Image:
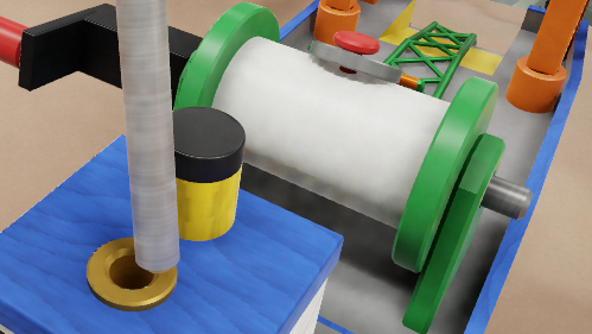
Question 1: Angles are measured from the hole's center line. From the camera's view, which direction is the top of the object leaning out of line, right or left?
Left
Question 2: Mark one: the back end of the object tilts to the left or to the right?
left
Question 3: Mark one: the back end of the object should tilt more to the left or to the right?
right
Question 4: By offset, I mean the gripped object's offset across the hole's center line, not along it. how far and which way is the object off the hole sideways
5 mm right
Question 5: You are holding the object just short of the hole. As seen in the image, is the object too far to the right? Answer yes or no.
Yes
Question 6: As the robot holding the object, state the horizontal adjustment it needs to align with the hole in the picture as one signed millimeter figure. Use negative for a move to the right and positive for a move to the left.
+5 mm
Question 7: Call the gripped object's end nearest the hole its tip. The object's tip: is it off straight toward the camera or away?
Toward, by 13°.
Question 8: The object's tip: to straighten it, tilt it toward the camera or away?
Away, by 13°.
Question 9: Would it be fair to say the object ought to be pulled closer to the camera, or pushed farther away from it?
pushed
